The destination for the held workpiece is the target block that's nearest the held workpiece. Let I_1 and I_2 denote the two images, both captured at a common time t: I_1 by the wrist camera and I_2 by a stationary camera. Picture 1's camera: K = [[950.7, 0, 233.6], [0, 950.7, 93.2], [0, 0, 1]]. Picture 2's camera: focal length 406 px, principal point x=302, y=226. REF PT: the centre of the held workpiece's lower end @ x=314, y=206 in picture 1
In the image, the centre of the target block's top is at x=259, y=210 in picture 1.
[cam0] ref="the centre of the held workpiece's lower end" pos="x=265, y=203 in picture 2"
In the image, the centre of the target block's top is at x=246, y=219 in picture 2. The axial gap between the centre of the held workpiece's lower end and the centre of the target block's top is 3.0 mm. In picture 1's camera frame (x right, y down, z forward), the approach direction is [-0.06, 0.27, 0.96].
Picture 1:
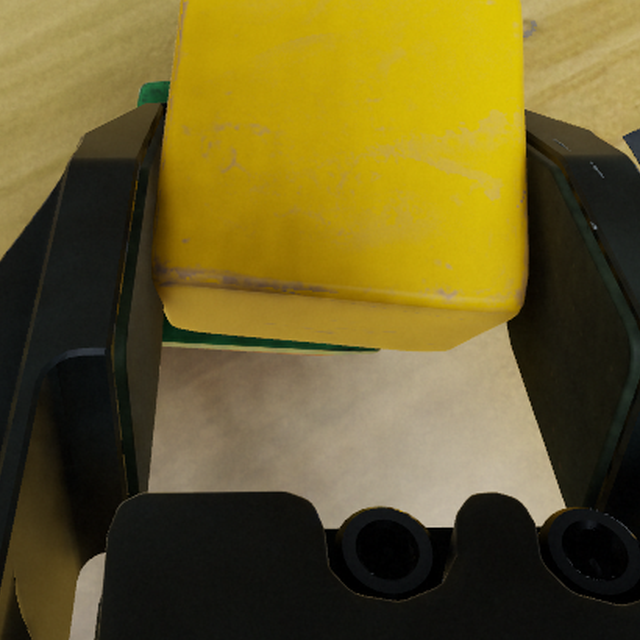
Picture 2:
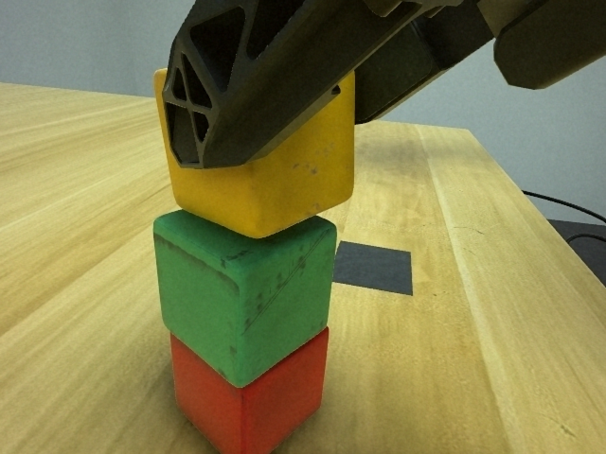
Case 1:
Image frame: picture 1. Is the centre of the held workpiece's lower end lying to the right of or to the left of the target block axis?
right
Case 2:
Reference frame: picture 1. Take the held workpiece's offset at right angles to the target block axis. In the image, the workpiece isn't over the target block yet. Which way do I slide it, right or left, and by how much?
Left, 8.0 mm
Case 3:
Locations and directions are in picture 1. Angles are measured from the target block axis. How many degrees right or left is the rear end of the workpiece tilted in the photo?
3° left.
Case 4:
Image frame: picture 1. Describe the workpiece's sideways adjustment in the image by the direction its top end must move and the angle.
Right, 3°
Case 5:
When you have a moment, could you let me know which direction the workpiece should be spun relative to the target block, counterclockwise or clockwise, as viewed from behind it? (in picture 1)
Counterclockwise
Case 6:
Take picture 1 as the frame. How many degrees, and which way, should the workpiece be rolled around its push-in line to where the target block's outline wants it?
2° counterclockwise.
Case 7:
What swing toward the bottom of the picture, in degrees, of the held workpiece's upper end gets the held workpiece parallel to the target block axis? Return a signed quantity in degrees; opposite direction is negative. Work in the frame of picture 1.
6
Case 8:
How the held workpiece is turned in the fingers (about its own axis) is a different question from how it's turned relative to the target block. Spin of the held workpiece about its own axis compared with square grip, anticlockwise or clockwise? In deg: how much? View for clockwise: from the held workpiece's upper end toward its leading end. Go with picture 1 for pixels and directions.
clockwise, 6 deg
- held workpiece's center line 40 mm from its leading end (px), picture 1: x=347, y=115
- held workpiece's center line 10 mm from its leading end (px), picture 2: x=262, y=172
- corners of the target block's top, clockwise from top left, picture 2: x=148, y=216, x=252, y=187, x=341, y=223, x=238, y=269
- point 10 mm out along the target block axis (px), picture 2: x=247, y=188
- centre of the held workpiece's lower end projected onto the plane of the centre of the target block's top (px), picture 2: x=264, y=212
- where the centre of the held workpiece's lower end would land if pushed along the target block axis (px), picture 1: x=312, y=209
